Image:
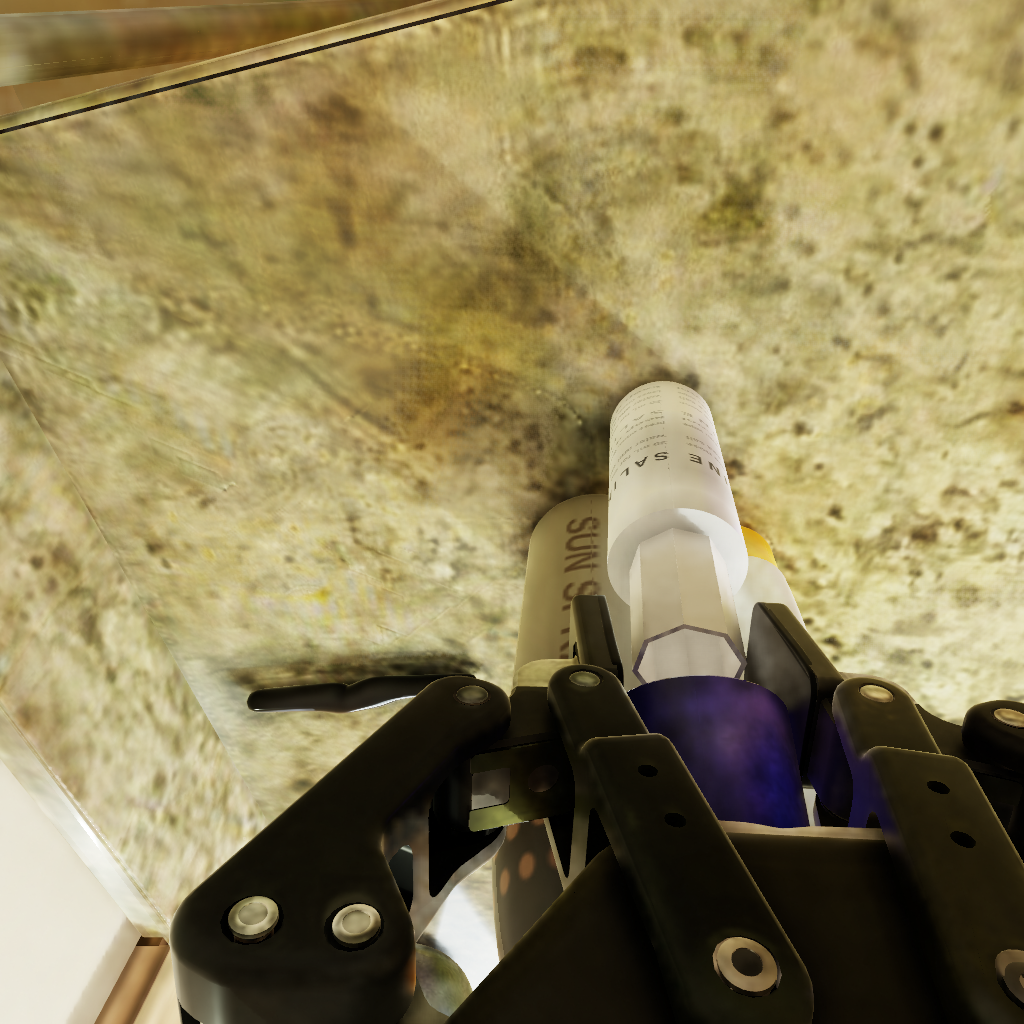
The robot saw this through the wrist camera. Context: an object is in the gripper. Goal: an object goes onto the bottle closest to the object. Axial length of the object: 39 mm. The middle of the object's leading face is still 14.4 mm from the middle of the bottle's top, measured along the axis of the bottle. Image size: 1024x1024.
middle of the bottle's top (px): (688, 667)
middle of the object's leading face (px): (693, 720)
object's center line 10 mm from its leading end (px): (699, 769)
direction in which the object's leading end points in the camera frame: [0.06, -0.73, 0.68]
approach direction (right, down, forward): [0.12, -0.53, 0.84]
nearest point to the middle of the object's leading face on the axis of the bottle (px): (694, 719)
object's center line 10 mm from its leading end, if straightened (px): (698, 761)
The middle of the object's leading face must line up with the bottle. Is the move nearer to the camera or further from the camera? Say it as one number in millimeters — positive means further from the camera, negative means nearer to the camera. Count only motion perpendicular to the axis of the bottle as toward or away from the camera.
0
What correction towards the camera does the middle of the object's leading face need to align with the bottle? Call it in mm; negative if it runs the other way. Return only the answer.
0
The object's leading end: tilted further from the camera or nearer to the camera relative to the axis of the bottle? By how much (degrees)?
nearer, 15°
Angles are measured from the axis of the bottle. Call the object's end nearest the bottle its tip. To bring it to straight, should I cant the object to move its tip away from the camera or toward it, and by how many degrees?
Tip away from the camera, 15°
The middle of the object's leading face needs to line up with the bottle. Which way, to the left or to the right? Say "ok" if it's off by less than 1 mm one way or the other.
ok
